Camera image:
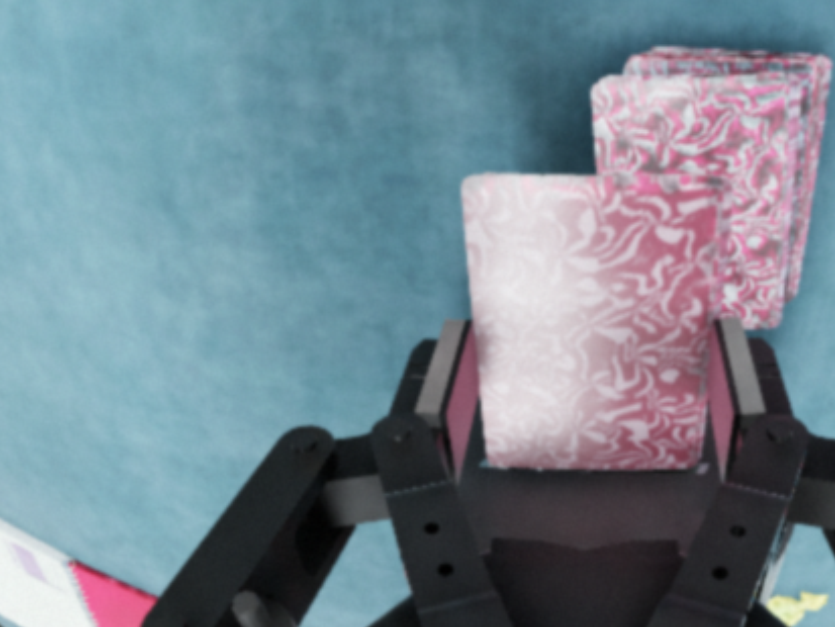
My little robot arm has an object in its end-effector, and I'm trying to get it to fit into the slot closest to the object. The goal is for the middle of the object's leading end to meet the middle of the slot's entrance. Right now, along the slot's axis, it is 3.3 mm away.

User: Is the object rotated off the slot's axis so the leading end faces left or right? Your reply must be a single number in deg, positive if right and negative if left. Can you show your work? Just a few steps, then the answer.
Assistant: Leading end at (594, 469)
50 mm back along its center line: (598, 326)
If it were straight, that would be at (598, 330)
The difference has a component of 0.3 px left
At about 4.16 px/mm, that's 0.3 / 4.16 = 0.1 mm
Its tail end leans asin(0.1 / 50) = 0° that way
=> 0
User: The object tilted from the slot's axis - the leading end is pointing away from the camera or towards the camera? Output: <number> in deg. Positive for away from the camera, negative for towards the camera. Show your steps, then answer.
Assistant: Leading end at (594, 469)
50 mm back along its center line: (598, 326)
If it were straight, that would be at (598, 330)
The difference has a component of 3.4 px away from the camera
At about 2.47 px/mm, that's 3.4 / 2.47 = 1.4 mm
Its tail end leans asin(1.4 / 50) = 2° that way, so its leading end points towards the camera
=> -2
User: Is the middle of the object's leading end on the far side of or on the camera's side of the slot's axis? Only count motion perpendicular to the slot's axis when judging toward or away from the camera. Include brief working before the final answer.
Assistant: Leading end at (594, 469), slot at (594, 467)
Gap along the axis ≈ 3.3 mm
Pushed straight in, it lands at (594, 476)
Its miss has a component of 9.0 px towards the camera
Scale that way ≈ 2.54 px/mm
Offset = 9.0 / 2.54 = 3.5 mm
=> camera's side
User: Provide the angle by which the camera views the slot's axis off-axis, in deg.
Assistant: 42
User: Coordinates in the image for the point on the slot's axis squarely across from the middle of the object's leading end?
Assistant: (594, 460)
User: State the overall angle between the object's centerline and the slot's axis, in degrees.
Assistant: 2
